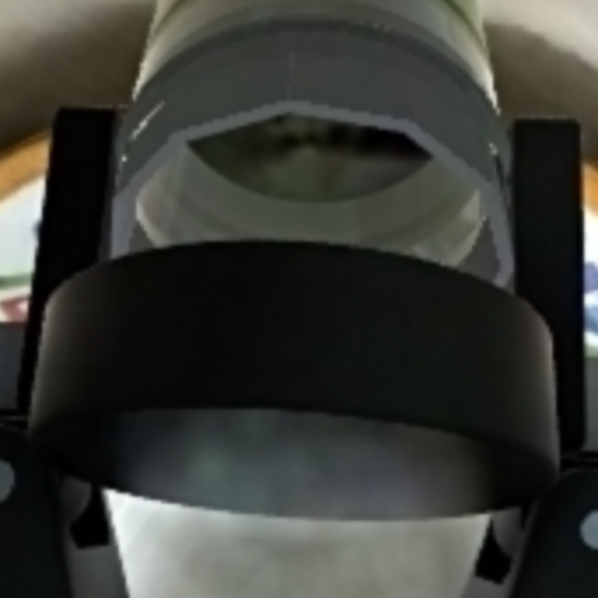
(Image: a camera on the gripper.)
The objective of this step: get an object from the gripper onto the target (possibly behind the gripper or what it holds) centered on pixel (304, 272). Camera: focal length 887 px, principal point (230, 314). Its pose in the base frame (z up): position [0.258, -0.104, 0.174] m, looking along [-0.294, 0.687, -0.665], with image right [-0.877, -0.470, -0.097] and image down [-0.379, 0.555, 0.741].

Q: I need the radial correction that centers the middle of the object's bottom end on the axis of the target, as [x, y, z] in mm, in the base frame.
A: [-0.4, -0.8, 0.0]
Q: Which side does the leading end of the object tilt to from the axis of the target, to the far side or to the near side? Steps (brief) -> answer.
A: If it were straight, the object would be seen about 50° from end-on
It's seen about 70° from end-on
Its back end leans 70 - 50 = 20° to the far side, so its leading end points to the near side
Answer: near side
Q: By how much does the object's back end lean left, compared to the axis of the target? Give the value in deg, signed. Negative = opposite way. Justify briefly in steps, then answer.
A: Leading end at (292, 347)
10 mm back along its center line: (286, 441)
If it were straight, that would be at (287, 426)
The difference has a component of 0.1 px right
At about 10.29 px/mm, that's 0.1 / 10.29 = 0.0 mm
Its back end leans asin(0.0 / 10) = 0° that way
Answer: 0
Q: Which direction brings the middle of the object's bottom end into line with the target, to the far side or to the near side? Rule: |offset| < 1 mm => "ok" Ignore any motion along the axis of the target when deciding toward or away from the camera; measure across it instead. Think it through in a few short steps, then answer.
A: Leading end at (292, 347), target at (304, 272)
Gap along the axis ≈ 10.5 mm
Pushed straight on, it lands at (297, 275)
Its miss has a component of 3.4 px to the far side
Scale that way ≈ 6.36 px/mm
Offset = 3.4 / 6.36 = 0.5 mm
Answer: ok
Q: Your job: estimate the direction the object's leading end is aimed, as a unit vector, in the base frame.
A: [0.17, -0.30, -0.94]
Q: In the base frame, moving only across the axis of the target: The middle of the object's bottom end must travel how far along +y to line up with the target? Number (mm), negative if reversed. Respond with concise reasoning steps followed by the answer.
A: Move right ≈ 0.7 mm, along [-0.87, -0.48, 0.00]
Move to the far side ≈ -0.5 mm, along [-0.48, 0.87, 0.00]
y: 0.7 × -0.48 + -0.5 × 0.87 = -0.8 mm
Answer: -0.8
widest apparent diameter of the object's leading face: 504 px
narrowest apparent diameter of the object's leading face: 177 px
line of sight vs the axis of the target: 45°
